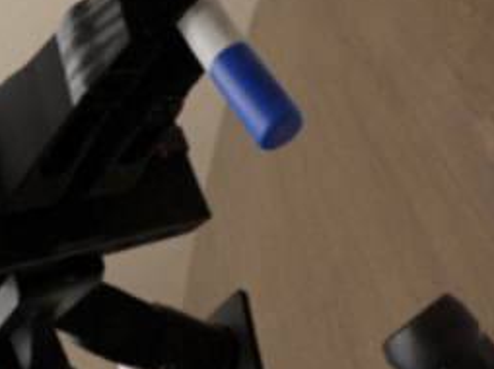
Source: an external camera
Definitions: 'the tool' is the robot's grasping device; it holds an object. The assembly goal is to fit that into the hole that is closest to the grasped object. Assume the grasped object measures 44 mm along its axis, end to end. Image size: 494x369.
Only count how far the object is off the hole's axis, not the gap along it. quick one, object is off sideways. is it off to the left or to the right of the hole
to the right

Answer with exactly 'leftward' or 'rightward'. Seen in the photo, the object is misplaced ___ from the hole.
rightward
